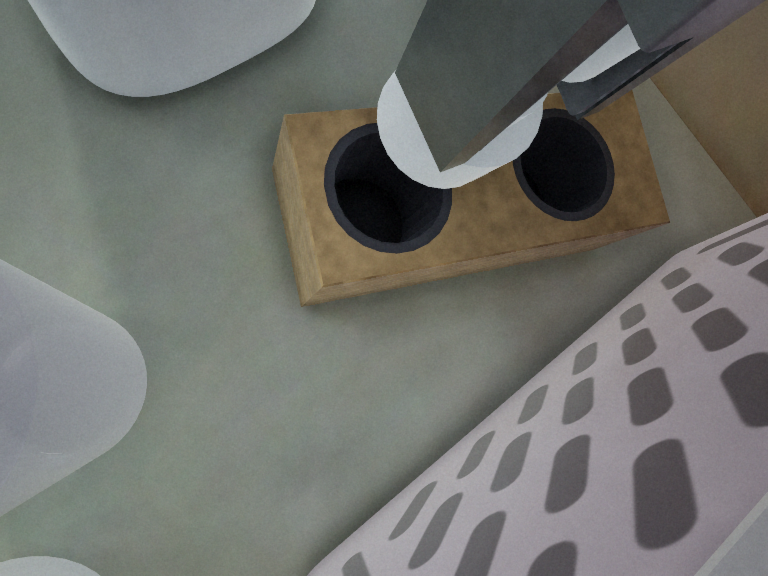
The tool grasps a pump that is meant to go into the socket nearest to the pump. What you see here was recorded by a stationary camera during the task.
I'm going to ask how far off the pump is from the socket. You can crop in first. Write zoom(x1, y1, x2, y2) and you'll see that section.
zoom(260, 0, 530, 270)
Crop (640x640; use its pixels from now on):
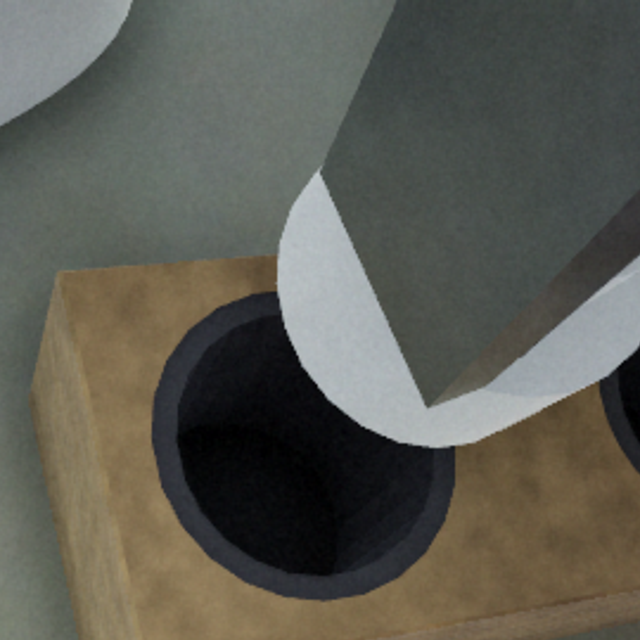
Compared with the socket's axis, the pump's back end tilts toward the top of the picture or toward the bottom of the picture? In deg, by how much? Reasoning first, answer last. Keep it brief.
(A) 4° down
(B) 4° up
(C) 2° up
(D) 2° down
Bottom at (423, 295)
10 mm back along its center line: (479, 243)
If it were straight, that would be at (475, 233)
The difference has a component of 9.5 px toward the bottom of the picture
At about 12.72 px/mm, that's 9.5 / 12.72 = 0.7 mm
Its back end leans asin(0.7 / 10) = 4° that way, so its bottom points toward the top of the picture
Answer: A
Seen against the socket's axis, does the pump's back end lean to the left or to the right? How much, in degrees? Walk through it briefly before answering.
Bottom at (423, 295)
10 mm back along its center line: (479, 243)
If it were straight, that would be at (475, 233)
The difference has a component of 4.2 px to the right
At about 12.78 px/mm, that's 4.2 / 12.78 = 0.3 mm
Its back end leans asin(0.3 / 10) = 2° that way, so its bottom points to the left
Answer: 2° right
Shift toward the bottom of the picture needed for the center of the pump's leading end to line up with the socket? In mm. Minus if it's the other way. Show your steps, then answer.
Bottom at (423, 295), socket at (308, 442)
Gap along the axis ≈ 26.1 mm
Pushed straight in, it lands at (323, 413)
Its miss has a component of 30.5 px toward the top of the picture
Scale that way ≈ 9.56 px/mm
Offset = 30.5 / 9.56 = 3.2 mm
Answer: 3.2
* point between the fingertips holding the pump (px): (581, 214)
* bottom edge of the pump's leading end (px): (420, 447)
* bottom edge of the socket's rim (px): (309, 575)
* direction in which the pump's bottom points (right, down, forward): [-0.31, 0.09, 0.95]
